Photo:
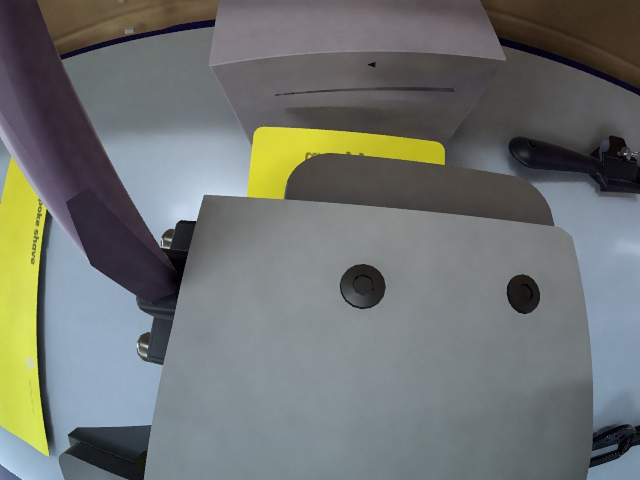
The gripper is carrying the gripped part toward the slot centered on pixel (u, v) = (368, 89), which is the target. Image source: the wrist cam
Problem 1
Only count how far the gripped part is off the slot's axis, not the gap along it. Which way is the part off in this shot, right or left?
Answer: It's off to the left.
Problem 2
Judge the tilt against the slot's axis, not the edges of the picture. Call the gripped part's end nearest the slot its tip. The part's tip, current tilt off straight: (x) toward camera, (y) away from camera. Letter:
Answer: x
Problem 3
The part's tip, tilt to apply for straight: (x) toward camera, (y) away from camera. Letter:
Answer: y
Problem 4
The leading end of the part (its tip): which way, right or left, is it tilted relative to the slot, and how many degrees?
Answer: Right, 10°
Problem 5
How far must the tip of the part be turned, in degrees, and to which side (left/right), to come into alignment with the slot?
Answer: 10 degrees, left
